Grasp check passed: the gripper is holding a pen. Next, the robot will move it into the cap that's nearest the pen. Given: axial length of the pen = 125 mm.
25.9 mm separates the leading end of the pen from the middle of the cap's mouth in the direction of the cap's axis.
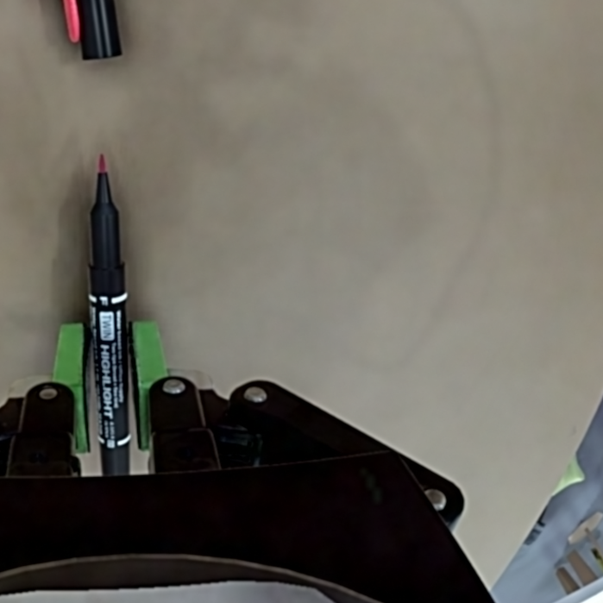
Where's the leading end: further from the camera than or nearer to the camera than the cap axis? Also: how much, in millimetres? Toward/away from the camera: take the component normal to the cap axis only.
Hard to tell from this view: probably between 5.0 mm nearer and 13.0 mm further. I'd look again from closer, or from another side.
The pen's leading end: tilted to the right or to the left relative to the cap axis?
Right
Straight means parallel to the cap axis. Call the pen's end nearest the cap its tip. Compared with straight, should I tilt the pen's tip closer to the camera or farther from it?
Closer to the camera.
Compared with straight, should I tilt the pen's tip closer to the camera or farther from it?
Closer to the camera.
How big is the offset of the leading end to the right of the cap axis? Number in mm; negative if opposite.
-3.7
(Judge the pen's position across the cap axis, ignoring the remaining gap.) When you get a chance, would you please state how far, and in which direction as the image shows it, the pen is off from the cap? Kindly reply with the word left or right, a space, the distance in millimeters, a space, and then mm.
left 3.7 mm
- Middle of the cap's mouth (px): [102, 57]
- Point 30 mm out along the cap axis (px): [116, 164]
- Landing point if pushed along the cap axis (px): [88, 60]
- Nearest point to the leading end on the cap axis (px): [115, 150]
